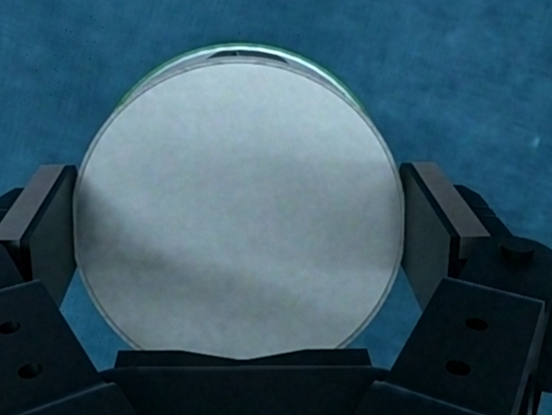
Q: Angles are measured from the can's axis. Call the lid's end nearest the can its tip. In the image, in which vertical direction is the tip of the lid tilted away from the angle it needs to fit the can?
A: Up
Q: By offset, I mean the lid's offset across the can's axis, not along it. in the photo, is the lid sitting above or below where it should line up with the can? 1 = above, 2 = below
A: 2
